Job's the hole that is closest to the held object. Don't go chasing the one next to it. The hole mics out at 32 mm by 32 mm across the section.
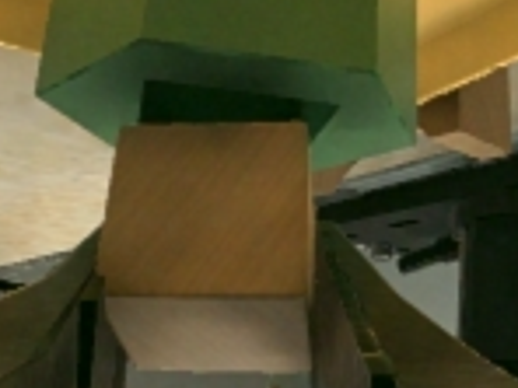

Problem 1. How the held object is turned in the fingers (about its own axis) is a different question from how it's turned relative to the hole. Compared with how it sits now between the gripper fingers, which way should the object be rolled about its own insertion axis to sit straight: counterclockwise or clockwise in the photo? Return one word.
clockwise
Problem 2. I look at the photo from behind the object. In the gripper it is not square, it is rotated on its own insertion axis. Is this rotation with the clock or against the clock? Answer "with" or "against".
against
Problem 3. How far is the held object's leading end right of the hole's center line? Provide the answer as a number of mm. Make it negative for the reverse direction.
-0.5
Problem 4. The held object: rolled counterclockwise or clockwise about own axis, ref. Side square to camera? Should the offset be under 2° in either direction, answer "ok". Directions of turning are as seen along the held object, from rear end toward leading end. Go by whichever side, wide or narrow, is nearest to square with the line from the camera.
counterclockwise
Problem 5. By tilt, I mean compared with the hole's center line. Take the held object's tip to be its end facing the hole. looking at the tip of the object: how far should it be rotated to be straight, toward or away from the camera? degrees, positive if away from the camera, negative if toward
-18°
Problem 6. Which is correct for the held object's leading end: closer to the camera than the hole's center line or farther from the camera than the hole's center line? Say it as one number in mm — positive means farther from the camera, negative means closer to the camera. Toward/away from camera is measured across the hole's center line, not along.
-4.5
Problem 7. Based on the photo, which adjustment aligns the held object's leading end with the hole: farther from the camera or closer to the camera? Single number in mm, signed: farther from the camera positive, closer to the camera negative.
4.5
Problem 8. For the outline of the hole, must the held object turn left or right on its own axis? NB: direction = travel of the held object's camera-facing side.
right
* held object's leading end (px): (222, 174)
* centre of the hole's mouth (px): (229, 123)
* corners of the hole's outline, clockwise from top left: (144, 78), (342, 104), (298, 159), (135, 138)
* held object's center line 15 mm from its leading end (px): (216, 253)
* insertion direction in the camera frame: [0.08, -0.93, 0.37]
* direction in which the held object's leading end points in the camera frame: [0.05, -0.77, 0.64]
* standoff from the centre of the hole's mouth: 10.7 mm
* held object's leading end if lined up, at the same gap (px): (224, 181)
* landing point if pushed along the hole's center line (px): (227, 114)
